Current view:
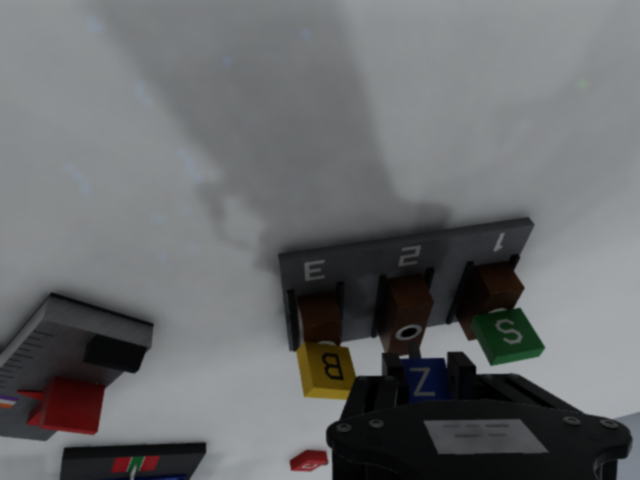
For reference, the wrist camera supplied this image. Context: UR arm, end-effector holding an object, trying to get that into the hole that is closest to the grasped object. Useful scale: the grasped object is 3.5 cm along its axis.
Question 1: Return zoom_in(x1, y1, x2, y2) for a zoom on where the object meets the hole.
zoom_in(370, 290, 480, 400)
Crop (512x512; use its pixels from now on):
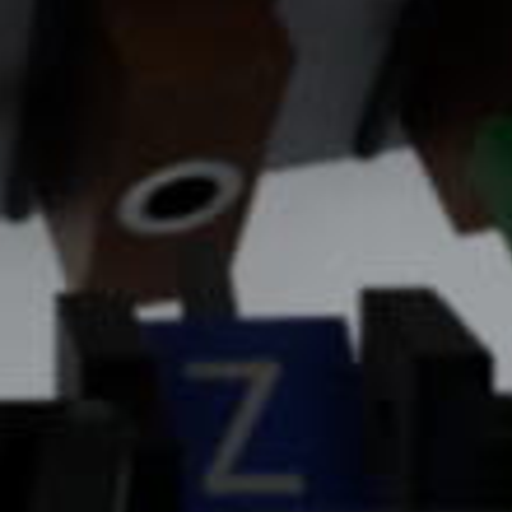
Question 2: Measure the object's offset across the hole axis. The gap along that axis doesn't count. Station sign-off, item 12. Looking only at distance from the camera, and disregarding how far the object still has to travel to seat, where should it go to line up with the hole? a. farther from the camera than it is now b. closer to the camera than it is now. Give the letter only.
b
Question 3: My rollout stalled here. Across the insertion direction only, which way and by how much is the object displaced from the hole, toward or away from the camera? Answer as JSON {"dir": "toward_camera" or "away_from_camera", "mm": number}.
{"dir": "away_from_camera", "mm": 2.1}
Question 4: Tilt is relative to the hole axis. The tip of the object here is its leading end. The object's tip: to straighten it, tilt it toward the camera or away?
Toward, by 4°.
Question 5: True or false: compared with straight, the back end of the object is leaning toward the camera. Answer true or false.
true
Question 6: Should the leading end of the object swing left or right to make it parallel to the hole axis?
Left
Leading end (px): (197, 246)
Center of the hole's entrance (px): (180, 198)
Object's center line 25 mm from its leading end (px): (238, 465)
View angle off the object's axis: 59°
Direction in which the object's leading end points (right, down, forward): [-0.01, -0.71, 0.71]
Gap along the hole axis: 5.0 mm
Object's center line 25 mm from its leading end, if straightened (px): (281, 462)
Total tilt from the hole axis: 10°
